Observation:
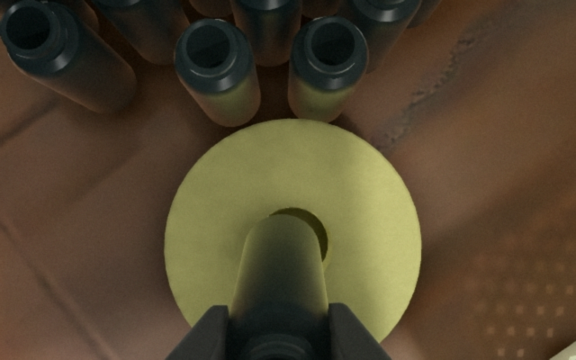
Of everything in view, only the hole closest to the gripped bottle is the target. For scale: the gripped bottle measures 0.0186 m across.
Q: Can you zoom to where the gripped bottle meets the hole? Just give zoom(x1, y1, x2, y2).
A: zoom(140, 100, 400, 360)
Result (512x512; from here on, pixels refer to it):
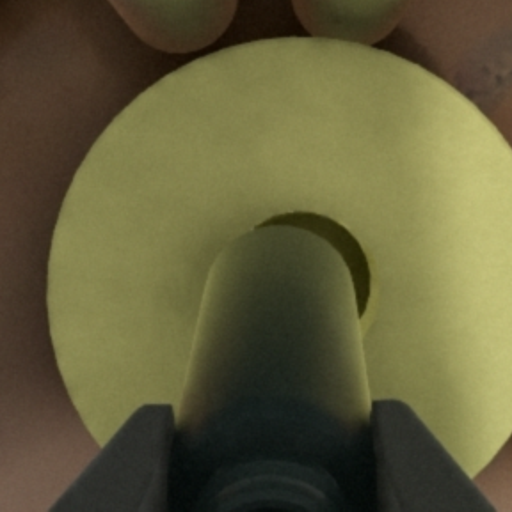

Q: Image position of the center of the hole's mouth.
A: [301, 288]

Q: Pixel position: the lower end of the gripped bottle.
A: [279, 294]

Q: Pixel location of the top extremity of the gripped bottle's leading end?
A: [279, 223]

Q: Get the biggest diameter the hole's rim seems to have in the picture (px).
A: 157 px

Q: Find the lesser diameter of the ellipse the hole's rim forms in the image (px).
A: 156 px

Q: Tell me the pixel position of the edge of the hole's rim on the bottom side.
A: [301, 367]

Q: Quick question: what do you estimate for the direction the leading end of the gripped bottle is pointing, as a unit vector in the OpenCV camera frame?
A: [0.00, -0.22, 0.98]

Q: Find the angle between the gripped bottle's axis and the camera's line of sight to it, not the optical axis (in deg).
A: 19 degrees

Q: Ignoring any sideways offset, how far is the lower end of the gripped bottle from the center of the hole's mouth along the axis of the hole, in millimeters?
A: Hard to tell when looking along the axis: about 1 to 19 mm. A look from the side would settle it.

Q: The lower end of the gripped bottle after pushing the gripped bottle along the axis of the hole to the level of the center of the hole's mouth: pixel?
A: [279, 289]

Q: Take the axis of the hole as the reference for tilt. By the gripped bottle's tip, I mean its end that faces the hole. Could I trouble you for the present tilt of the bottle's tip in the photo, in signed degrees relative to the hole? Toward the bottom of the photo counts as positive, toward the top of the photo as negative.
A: -15°

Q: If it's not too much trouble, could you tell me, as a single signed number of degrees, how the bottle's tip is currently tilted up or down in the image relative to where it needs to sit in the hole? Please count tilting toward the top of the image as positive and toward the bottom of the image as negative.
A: +15°

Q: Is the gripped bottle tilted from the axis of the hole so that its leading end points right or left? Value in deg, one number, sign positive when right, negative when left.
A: 1

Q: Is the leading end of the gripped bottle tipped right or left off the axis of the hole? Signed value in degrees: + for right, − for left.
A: 1

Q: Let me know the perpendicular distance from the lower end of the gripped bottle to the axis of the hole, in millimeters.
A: 3.0 mm
